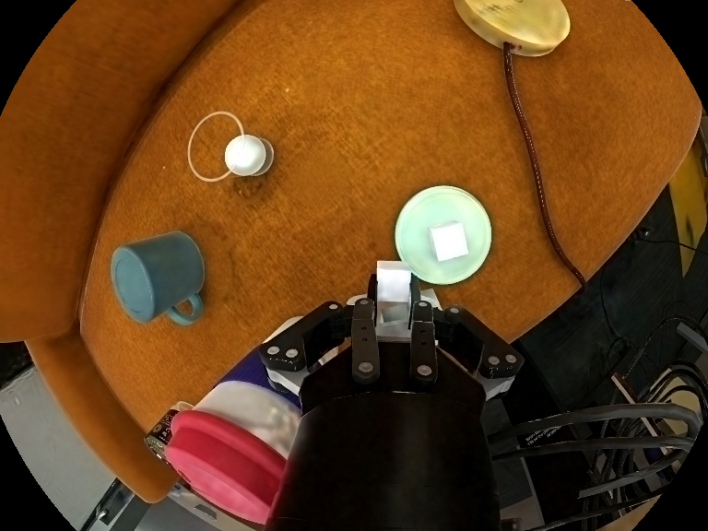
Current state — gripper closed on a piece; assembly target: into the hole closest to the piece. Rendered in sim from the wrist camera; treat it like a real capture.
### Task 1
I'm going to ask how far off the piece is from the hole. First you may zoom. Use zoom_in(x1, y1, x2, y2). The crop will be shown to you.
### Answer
zoom_in(350, 230, 460, 340)
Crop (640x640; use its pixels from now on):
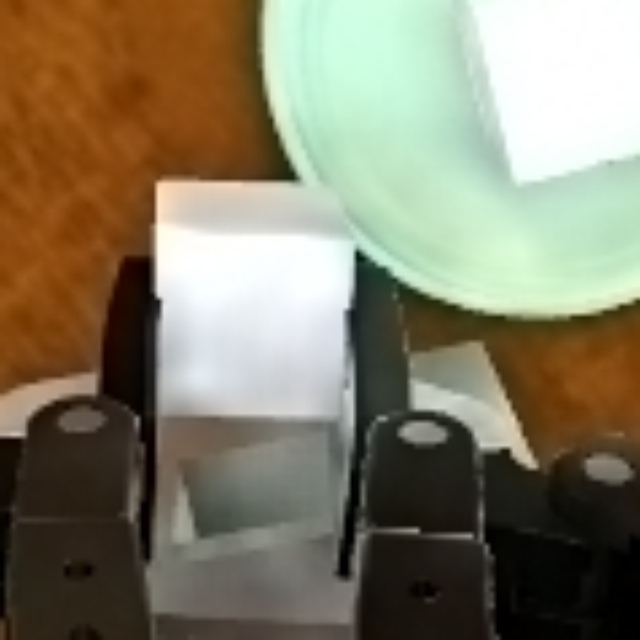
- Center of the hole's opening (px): (266, 482)
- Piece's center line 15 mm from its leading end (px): (247, 275)
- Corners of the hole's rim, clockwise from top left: (177, 460), (349, 426), (365, 506), (173, 543)
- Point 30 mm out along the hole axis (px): (220, 282)
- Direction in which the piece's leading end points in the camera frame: [-0.01, 0.95, 0.30]
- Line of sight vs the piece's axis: 66 degrees
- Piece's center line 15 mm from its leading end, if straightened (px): (217, 277)
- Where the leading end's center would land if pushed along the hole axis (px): (264, 483)
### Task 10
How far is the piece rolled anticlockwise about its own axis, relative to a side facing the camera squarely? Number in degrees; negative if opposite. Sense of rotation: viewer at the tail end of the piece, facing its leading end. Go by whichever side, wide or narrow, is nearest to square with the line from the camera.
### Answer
+4
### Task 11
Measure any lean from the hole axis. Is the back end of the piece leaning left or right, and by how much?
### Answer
Right, 15°
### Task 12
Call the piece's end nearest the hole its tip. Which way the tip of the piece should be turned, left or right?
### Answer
It should be turned to the right.
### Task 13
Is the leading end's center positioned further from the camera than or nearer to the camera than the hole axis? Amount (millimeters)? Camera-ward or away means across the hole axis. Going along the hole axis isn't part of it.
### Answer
0.2 mm nearer
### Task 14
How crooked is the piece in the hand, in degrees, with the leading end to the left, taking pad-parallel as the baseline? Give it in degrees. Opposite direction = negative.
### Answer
0
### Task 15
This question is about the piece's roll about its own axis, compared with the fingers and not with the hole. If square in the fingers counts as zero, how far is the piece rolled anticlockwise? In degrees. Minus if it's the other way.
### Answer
+2
